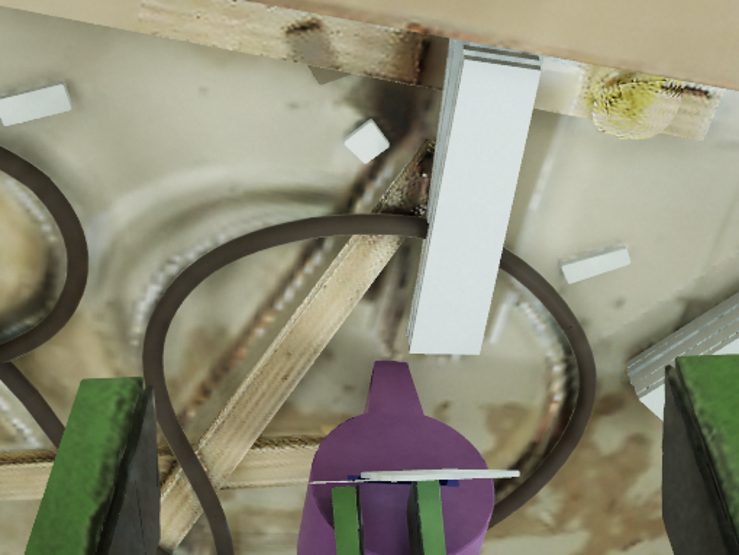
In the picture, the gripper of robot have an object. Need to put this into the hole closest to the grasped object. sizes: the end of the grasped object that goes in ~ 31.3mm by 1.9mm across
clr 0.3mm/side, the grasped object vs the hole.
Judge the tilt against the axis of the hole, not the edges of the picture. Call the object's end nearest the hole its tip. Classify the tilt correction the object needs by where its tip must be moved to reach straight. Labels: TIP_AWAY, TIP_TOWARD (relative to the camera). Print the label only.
TIP_TOWARD

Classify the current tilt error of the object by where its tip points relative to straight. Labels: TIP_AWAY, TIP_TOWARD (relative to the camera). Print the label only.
TIP_AWAY

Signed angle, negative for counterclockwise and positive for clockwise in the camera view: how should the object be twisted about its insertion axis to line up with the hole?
2°

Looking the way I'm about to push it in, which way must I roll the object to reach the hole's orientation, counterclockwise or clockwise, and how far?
Clockwise, 2°.

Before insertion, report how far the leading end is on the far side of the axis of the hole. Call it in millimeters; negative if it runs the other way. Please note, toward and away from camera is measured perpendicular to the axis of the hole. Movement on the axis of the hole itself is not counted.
1.8

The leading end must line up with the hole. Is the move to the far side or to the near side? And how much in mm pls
1.8 mm to the near side

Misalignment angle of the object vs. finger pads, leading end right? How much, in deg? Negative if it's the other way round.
-2

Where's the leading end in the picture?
[405, 473]

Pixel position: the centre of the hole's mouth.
[403, 481]

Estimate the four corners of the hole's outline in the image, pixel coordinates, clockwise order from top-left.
[357, 476], [447, 479], [448, 485], [358, 482]

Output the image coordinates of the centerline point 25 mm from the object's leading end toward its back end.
[412, 474]

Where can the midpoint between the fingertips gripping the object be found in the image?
[385, 498]

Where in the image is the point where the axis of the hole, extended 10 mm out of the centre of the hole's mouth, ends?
[408, 461]

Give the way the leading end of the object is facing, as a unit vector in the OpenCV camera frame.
[-0.10, 0.29, 0.95]

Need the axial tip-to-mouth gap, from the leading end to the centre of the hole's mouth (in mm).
1.8

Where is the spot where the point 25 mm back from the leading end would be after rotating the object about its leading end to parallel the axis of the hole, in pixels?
[417, 424]

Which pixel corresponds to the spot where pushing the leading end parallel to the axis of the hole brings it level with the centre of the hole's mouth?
[404, 476]
